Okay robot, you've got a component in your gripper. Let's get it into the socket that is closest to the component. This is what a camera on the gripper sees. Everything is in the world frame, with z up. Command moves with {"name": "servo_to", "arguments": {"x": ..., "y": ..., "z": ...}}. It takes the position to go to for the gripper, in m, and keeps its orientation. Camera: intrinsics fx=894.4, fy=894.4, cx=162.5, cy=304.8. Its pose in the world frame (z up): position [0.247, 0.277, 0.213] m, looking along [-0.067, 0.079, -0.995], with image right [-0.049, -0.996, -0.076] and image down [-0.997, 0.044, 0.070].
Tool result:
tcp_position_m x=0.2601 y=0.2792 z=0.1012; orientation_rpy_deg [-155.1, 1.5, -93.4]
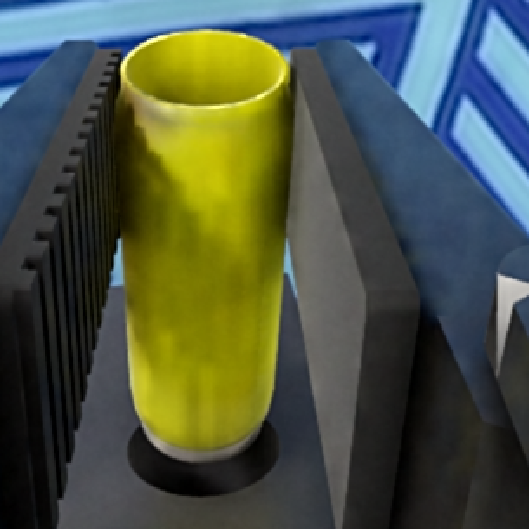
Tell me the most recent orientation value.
[-155.1, 1.5, -93.4]
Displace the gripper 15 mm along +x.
{"name": "servo_to", "arguments": {"x": 0.2751, "y": 0.2792, "z": 0.1012}}
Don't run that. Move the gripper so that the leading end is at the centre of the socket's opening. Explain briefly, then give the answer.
Now at x=0.2601 y=0.2792 z=0.1012
Move by x=-0.0052 y=0.0001 z=-0.0021
x: 0.2601 - 0.0052 = 0.2549
y: 0.2792 + 0.0001 = 0.2793
z: 0.1012 - 0.0021 = 0.0991
Answer: {"name": "servo_to", "arguments": {"x": 0.2549, "y": 0.2793, "z": 0.0991}}
